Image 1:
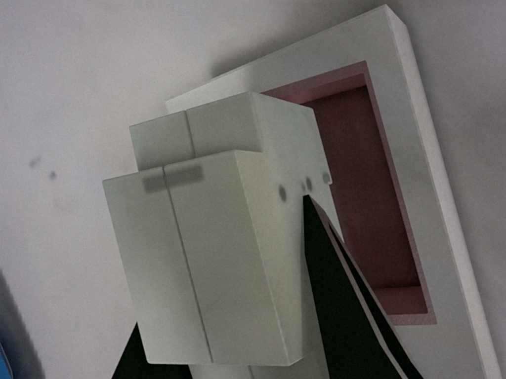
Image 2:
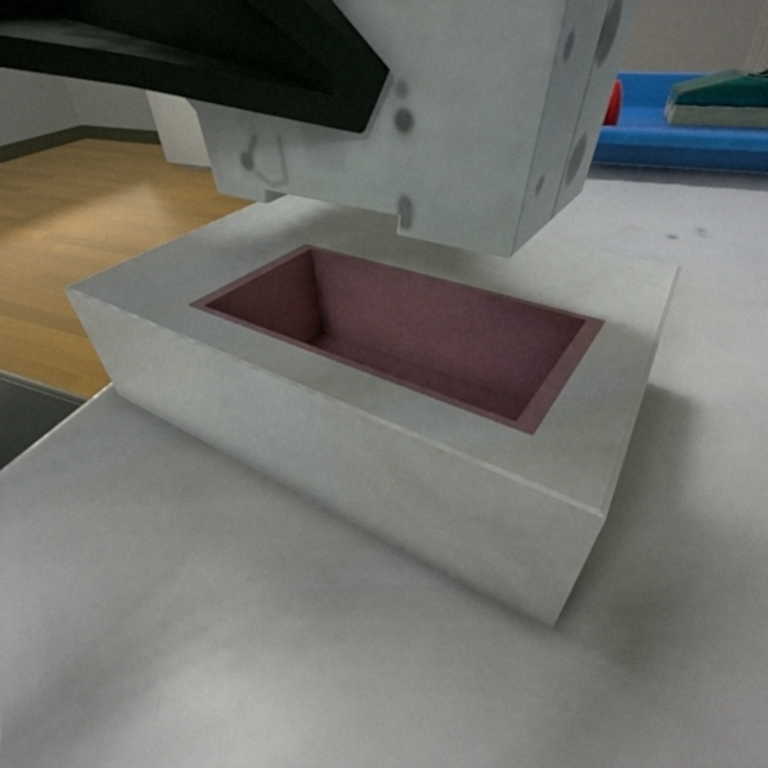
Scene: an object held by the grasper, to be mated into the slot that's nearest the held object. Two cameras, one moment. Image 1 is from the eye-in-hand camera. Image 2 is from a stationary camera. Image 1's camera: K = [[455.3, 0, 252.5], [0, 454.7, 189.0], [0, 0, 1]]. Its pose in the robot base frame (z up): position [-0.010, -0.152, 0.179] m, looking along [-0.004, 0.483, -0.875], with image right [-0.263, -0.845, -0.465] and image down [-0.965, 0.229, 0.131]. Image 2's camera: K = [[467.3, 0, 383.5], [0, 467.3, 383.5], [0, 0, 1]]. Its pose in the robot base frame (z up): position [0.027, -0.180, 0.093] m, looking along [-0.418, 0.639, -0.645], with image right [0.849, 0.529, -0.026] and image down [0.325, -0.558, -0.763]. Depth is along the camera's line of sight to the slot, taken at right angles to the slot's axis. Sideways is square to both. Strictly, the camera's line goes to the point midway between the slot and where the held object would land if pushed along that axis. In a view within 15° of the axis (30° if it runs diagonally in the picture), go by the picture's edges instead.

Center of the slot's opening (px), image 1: (337,202)
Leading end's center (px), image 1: (290,233)
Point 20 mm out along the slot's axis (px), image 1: (316,213)
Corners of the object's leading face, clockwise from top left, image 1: (212,133), (310,100), (375,343), (272,350)
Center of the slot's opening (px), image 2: (387,312)
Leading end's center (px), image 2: (390,195)
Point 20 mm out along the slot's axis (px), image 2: (384,225)
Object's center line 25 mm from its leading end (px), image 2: (384,49)
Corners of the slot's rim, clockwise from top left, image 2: (203,305), (305,246), (586,319), (529,426)
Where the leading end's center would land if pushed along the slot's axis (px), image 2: (392,292)
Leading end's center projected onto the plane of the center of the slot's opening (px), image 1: (317,218)

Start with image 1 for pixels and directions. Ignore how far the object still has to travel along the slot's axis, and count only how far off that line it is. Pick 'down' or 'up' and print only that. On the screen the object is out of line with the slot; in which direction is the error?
down

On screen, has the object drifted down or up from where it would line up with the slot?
Down

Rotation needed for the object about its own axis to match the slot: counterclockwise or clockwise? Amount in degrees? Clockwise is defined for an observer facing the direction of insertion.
0 deg

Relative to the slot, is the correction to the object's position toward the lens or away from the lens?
Toward the lens

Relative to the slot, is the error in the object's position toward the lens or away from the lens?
Away from the lens

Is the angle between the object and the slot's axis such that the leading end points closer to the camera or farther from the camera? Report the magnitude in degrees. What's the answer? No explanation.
Farther, 1 deg

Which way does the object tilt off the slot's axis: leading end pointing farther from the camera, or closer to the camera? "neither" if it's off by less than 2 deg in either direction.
neither

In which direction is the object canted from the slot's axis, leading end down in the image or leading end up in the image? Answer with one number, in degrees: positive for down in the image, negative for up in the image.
-1
